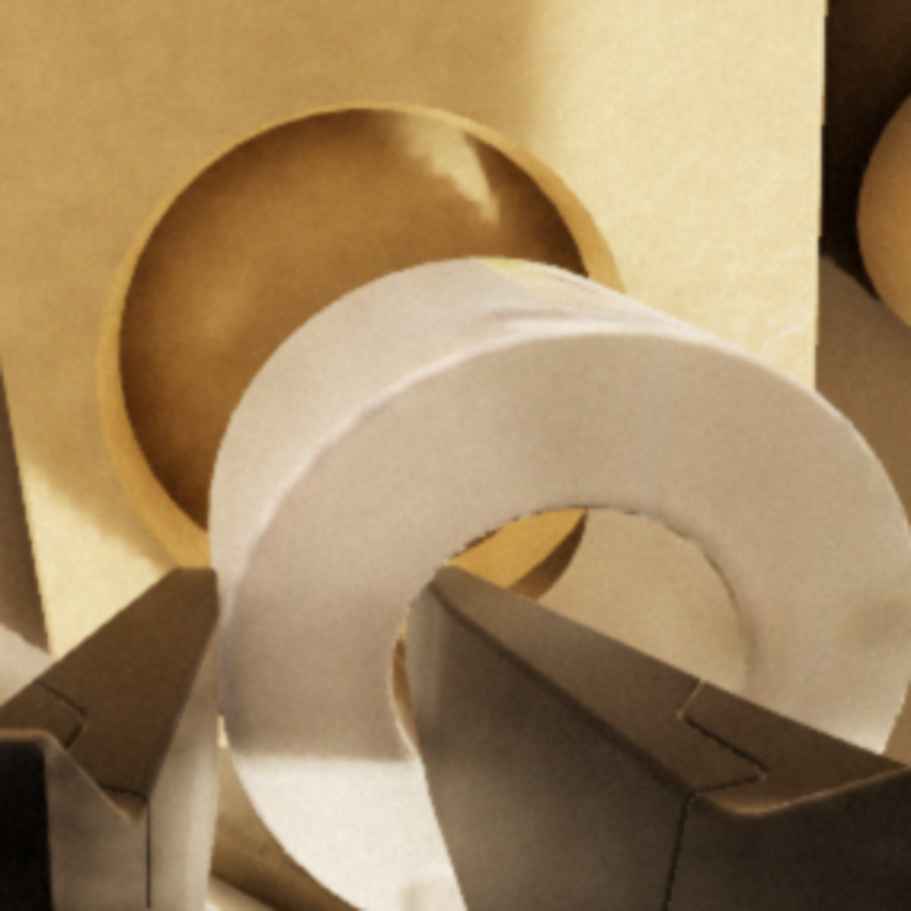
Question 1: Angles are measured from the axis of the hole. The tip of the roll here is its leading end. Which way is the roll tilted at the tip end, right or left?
Left
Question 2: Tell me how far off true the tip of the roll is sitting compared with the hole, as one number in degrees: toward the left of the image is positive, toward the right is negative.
5°
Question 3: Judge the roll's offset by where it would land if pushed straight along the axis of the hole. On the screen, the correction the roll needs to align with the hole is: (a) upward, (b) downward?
(a) upward
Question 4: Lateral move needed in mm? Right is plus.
-13 mm
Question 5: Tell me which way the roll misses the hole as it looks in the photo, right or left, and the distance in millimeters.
Right, 13 millimeters
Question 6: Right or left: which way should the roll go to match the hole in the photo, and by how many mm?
Left, 13 mm
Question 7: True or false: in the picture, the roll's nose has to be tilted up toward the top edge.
False
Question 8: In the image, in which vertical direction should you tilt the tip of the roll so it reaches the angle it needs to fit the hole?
Down
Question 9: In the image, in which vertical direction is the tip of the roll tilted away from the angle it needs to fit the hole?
Up
